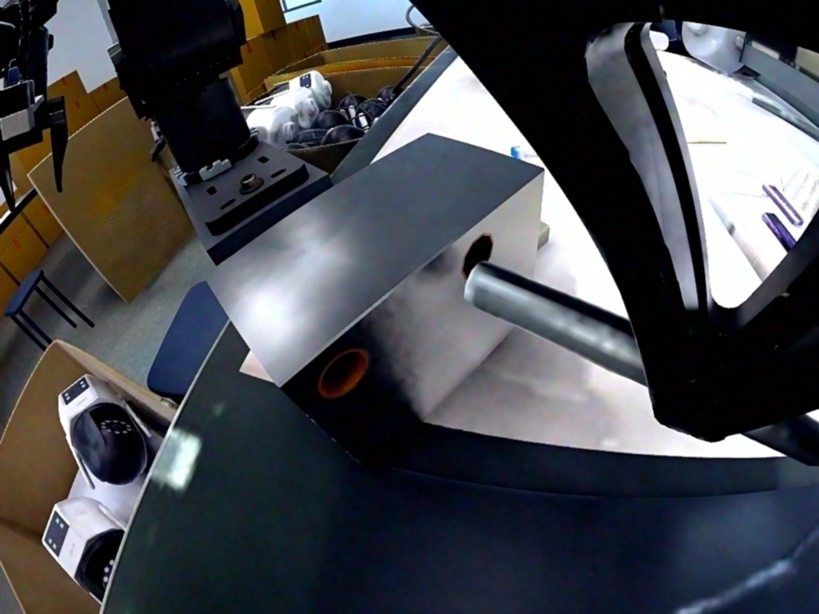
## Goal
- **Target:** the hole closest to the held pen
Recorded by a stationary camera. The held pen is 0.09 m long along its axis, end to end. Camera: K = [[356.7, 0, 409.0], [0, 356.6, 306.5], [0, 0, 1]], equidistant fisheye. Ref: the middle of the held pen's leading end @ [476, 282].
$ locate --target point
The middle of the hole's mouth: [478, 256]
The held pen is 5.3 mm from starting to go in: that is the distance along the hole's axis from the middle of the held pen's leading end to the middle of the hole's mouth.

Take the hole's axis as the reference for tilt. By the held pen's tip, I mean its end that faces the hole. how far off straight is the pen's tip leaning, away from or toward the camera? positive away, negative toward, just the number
-3.2°
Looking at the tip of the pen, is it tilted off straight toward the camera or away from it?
Toward
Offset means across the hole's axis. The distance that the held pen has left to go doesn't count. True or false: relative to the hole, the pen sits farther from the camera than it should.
False
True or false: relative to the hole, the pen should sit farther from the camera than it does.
True
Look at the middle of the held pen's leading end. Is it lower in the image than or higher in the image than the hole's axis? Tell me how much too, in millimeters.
lower, 5.0 mm
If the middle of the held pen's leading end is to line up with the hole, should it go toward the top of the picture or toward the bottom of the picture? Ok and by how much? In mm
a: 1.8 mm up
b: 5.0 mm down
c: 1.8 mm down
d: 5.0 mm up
d
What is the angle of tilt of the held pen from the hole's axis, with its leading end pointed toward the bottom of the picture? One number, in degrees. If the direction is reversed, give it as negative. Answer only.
+7.0
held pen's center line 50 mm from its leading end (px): [705, 386]
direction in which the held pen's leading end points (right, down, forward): [-0.77, -0.38, 0.51]
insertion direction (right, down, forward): [-0.69, -0.49, 0.54]
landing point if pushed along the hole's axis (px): [457, 270]
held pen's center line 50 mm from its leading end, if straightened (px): [691, 419]
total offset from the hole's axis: 7.4 mm
